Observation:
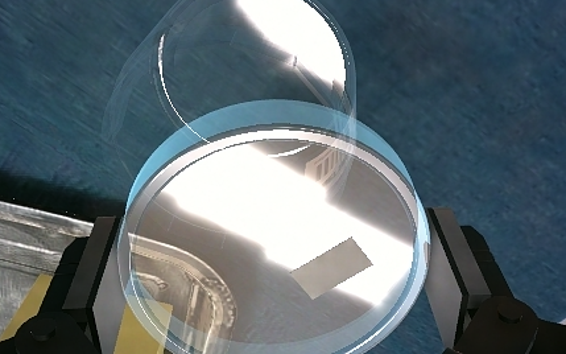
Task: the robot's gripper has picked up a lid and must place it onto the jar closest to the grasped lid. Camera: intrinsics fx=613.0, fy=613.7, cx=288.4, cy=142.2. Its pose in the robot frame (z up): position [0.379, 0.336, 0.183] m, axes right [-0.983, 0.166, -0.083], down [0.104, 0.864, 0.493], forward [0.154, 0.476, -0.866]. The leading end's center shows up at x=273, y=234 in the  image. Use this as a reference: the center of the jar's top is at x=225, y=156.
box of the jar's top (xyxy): [108, 43, 344, 249]
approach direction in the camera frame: [0.08, -0.49, 0.87]
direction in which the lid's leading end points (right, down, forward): [-0.07, -0.45, 0.89]
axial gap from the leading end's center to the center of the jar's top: 25.7 mm
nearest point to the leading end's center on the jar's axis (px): x=209, y=203
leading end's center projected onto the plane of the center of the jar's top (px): x=282, y=185
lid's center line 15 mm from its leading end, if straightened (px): x=267, y=270
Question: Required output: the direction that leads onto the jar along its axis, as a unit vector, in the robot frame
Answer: [0.00, 0.00, -1.00]
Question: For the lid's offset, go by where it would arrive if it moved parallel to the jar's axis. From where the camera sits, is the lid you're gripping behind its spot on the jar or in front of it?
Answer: Behind
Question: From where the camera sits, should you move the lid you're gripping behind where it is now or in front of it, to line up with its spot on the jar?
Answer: In front
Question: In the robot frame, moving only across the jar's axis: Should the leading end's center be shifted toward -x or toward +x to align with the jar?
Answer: +x
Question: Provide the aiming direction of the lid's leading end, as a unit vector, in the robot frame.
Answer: [0.16, 0.02, -0.99]
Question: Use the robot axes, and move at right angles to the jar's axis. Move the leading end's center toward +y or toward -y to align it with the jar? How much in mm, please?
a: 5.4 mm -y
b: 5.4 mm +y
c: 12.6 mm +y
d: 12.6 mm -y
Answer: d
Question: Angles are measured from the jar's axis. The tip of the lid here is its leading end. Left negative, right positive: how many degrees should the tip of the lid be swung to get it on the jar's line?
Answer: 8°
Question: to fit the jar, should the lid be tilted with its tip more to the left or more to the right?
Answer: right
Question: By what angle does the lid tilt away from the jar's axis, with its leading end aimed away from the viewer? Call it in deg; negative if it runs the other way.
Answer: 5
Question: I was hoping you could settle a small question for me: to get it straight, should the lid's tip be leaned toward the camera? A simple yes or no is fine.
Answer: Yes
